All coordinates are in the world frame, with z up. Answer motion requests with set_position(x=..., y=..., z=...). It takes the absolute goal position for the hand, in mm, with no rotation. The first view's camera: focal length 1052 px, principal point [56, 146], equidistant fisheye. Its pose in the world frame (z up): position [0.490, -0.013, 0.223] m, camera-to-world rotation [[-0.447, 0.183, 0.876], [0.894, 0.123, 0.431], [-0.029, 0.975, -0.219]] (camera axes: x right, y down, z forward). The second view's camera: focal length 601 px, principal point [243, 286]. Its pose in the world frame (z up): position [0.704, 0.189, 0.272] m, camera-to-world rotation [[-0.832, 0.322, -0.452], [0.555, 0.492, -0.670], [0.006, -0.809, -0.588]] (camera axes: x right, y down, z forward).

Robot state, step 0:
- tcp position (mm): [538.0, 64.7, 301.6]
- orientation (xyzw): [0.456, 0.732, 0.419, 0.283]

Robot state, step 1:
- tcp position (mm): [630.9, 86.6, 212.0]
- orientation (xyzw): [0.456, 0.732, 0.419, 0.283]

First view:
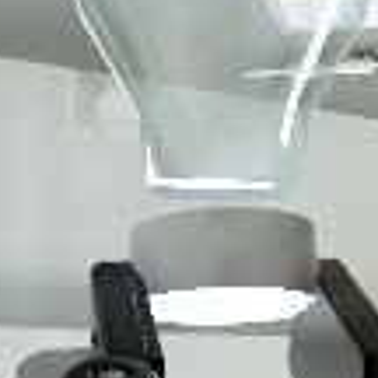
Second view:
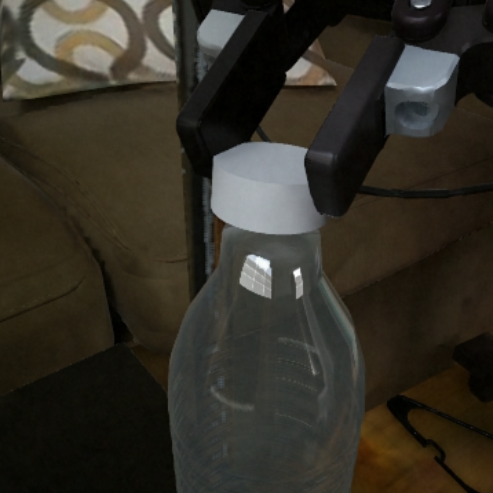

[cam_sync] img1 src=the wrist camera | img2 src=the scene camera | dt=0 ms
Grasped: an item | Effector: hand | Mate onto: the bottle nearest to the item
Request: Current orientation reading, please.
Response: [0.456, 0.732, 0.419, 0.283]
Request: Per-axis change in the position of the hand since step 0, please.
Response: [92.9, 21.9, -89.6]
